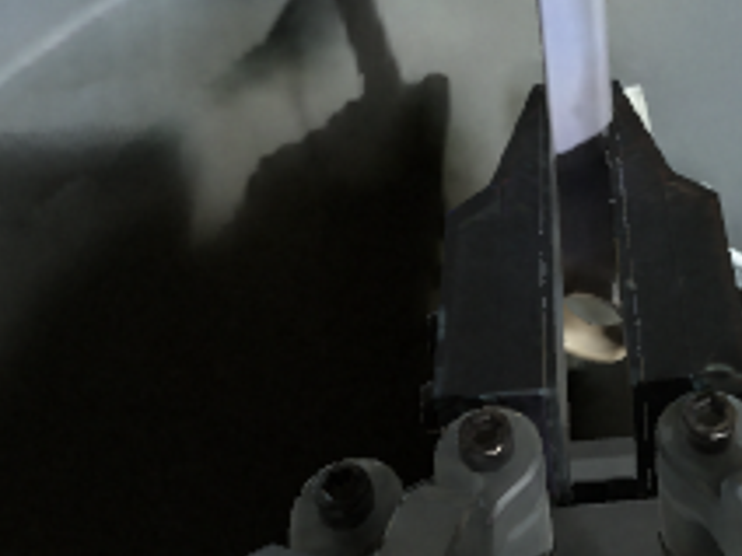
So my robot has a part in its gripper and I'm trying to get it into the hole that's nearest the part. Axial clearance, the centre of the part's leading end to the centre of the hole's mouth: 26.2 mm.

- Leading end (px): (594, 347)
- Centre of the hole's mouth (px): (605, 480)
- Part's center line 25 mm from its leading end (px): (586, 230)
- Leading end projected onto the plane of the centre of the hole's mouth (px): (604, 473)
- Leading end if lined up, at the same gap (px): (595, 354)
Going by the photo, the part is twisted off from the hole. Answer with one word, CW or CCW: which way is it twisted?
CW
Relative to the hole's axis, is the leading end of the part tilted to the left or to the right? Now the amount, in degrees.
Left, 0.4°
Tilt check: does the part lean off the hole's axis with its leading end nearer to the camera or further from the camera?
Further
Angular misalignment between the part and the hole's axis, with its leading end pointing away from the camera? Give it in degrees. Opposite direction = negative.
9.2
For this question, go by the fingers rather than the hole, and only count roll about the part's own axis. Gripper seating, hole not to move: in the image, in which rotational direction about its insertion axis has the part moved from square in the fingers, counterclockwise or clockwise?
Clockwise
